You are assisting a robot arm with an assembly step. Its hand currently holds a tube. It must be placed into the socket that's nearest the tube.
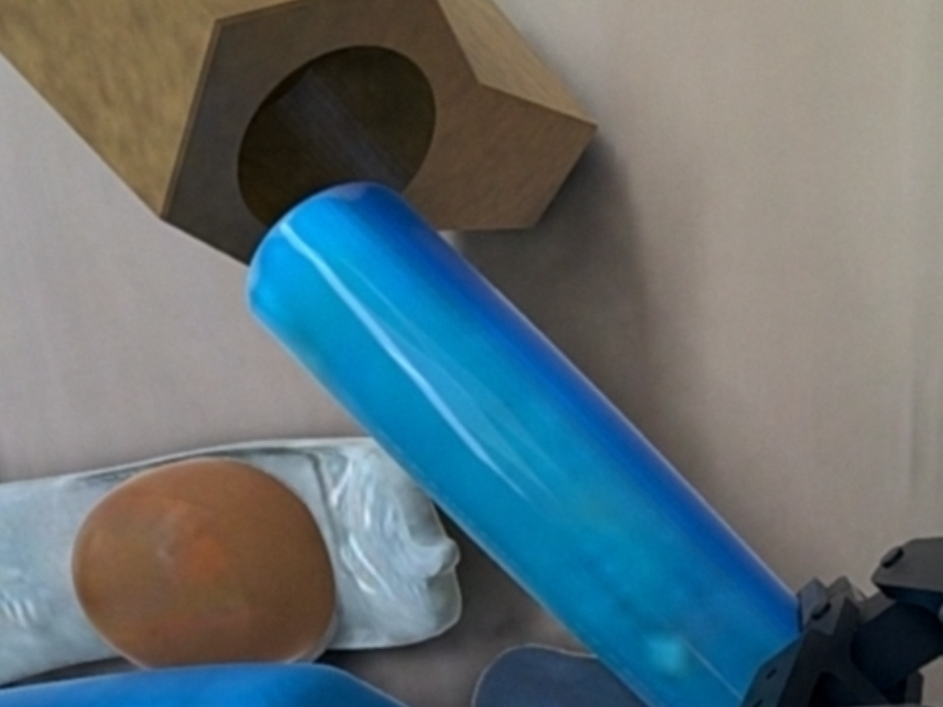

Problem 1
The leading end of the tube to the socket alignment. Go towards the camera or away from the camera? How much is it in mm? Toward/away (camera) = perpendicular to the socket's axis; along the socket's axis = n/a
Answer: 5.8 mm towards
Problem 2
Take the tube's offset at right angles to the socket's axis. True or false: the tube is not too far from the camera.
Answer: False
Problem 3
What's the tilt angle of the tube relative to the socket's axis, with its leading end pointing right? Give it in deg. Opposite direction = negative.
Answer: -2
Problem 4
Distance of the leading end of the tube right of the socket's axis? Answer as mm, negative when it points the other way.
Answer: -18.7
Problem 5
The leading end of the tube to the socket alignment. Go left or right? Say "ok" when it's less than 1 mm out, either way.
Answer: right
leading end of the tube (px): (330, 258)
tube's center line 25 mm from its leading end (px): (412, 340)
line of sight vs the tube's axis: 60 deg
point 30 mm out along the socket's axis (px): (442, 259)
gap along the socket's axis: 11.5 mm
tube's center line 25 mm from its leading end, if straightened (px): (409, 343)
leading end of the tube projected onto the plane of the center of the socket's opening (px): (293, 218)
